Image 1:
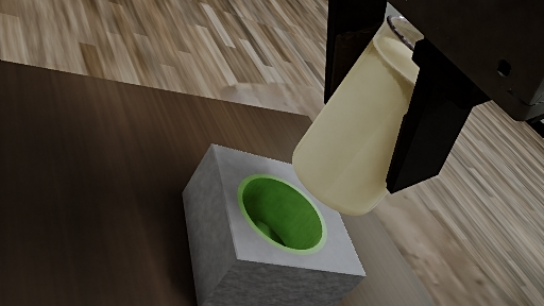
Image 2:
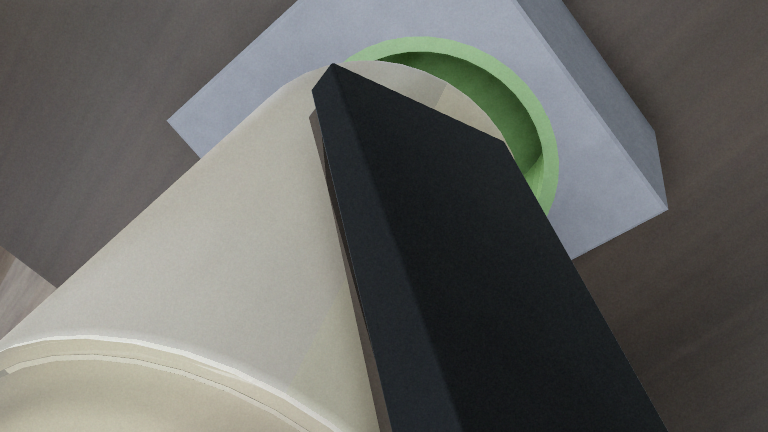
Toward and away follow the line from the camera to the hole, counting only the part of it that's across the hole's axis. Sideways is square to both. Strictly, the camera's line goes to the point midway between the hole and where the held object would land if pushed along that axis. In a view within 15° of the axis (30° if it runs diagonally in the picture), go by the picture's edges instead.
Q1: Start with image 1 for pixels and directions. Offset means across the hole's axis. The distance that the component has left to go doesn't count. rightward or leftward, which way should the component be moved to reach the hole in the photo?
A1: leftward
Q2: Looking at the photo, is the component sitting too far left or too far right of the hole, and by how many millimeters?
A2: Too far right, 9.7 mm
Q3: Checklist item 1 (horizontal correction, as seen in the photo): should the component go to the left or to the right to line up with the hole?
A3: Left
